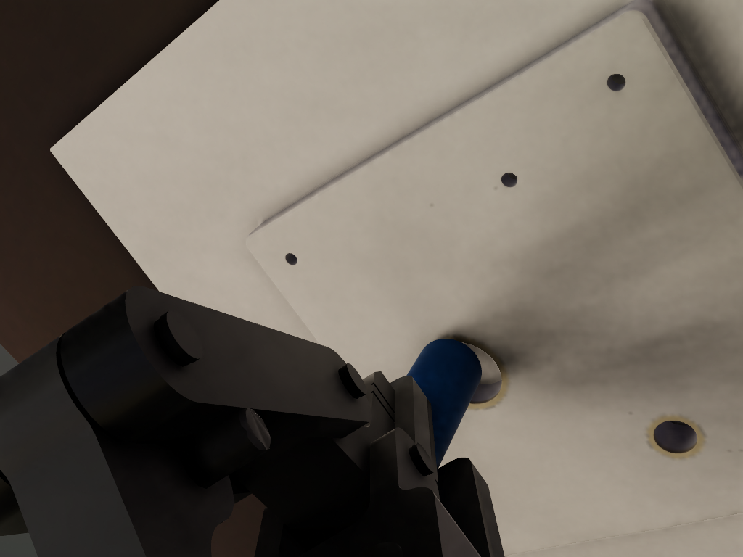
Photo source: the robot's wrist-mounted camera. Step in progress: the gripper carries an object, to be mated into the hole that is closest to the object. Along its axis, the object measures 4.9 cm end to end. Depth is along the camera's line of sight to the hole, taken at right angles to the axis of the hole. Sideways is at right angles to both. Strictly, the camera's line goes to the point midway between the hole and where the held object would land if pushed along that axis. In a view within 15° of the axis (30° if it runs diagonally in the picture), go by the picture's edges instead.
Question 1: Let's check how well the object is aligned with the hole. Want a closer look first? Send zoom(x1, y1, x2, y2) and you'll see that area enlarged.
zoom(390, 280, 530, 420)
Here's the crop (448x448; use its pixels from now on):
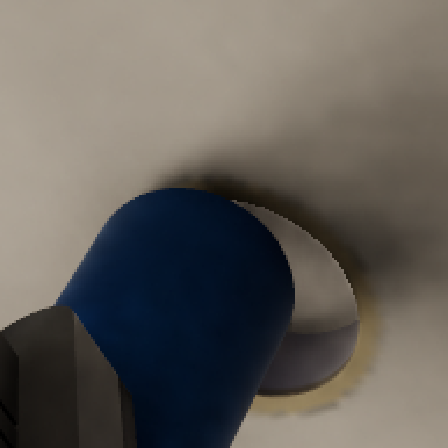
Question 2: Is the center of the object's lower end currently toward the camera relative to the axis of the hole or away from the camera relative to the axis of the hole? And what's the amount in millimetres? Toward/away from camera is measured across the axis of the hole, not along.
toward, 2.0 mm
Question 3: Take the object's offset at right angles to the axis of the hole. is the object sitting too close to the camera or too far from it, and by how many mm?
too close to the camera, 2.0 mm
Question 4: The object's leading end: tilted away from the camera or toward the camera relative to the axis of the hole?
away
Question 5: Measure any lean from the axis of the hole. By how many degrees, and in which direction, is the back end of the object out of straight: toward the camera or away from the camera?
7°, toward the camera
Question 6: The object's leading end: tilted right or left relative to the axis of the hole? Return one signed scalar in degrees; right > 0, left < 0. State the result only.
-1
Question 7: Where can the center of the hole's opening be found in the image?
[242, 300]
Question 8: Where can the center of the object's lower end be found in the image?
[194, 277]
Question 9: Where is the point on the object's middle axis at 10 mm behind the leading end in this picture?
[156, 348]
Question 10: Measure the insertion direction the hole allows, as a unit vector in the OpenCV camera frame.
[0.41, -0.49, 0.77]
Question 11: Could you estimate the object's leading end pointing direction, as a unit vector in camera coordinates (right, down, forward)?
[0.35, -0.42, 0.84]
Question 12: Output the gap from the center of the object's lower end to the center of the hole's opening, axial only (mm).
2.8 mm
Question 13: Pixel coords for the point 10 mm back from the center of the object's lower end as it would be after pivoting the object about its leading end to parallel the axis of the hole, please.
[146, 358]
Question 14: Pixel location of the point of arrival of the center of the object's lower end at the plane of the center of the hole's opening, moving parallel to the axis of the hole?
[207, 256]
